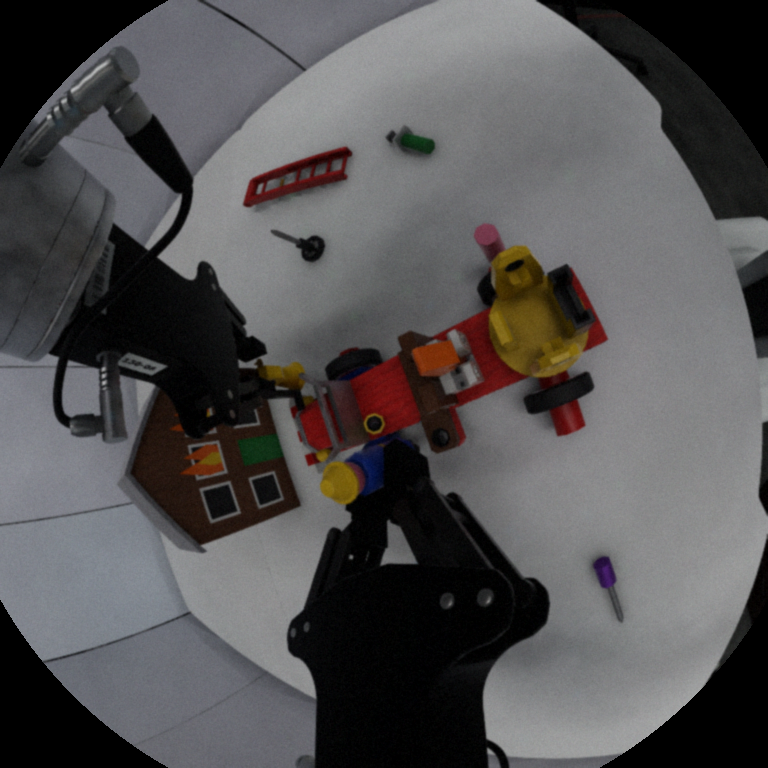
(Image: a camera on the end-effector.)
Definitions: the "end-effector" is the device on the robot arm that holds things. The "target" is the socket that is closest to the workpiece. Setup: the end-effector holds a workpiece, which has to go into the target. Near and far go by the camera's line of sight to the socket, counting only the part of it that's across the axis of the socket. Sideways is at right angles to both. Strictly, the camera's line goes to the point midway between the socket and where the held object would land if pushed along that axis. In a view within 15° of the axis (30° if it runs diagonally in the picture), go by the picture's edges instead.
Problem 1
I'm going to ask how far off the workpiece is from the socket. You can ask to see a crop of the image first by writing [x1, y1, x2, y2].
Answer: [380, 390, 480, 490]
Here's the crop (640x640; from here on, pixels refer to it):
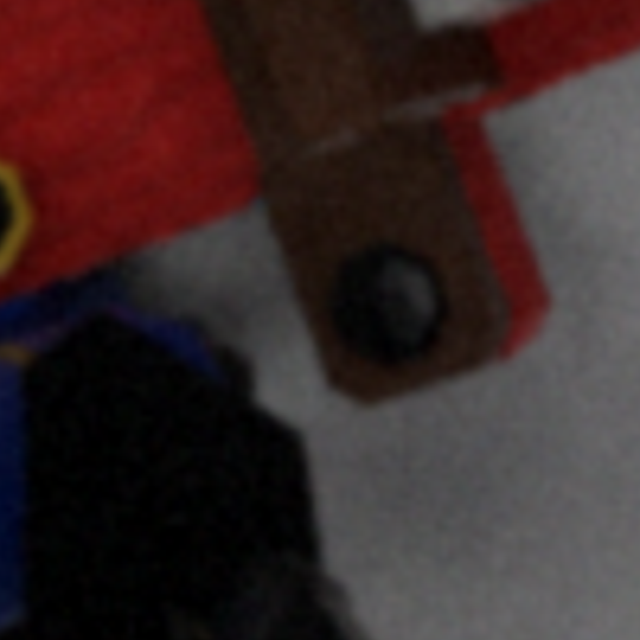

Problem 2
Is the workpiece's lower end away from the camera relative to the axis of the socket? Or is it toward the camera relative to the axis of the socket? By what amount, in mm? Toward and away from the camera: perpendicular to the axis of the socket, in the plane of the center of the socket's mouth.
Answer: 1.8 mm toward

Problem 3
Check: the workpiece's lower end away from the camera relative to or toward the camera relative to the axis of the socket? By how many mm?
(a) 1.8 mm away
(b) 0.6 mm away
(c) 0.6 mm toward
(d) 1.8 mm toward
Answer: d

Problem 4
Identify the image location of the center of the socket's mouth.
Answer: (387, 306)

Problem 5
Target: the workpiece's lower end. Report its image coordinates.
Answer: (232, 376)

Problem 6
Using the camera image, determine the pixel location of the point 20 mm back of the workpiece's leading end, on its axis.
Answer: (112, 432)

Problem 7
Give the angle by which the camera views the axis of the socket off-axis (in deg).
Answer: 23

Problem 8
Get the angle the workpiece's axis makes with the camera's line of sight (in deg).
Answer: 28

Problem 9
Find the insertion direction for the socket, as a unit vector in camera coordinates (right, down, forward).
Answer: [0.51, -0.02, 0.86]

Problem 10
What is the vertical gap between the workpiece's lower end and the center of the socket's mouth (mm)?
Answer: 39.7

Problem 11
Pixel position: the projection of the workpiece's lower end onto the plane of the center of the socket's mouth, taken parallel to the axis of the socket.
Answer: (398, 291)

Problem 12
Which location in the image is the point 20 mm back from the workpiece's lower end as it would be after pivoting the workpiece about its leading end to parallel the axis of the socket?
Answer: (114, 434)
